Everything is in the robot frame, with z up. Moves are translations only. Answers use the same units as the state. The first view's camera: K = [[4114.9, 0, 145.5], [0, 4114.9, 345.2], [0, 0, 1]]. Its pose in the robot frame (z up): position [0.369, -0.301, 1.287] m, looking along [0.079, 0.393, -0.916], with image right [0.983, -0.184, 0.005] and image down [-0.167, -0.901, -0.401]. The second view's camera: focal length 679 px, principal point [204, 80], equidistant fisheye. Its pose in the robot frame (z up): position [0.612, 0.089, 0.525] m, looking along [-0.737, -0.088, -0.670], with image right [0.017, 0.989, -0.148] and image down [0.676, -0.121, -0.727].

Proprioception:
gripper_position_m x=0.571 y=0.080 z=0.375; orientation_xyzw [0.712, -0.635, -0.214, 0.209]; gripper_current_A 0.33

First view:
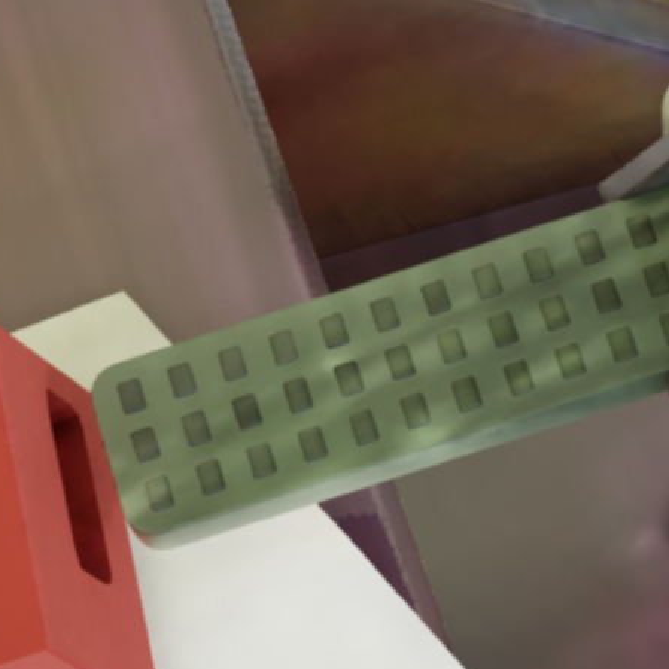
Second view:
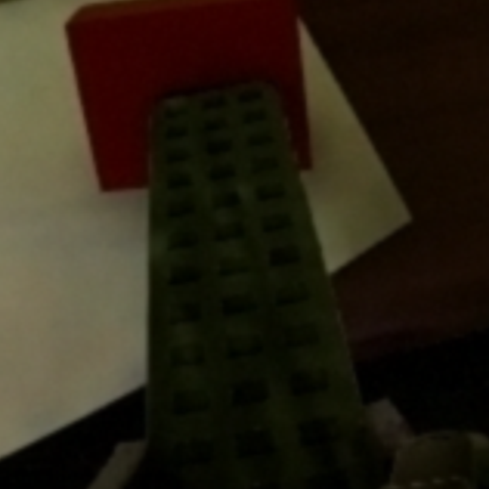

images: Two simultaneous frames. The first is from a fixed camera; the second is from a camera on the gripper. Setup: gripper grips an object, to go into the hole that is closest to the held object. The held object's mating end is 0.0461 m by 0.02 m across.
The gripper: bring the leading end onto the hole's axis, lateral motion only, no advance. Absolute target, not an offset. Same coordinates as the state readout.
x=0.574 y=0.080 z=0.369
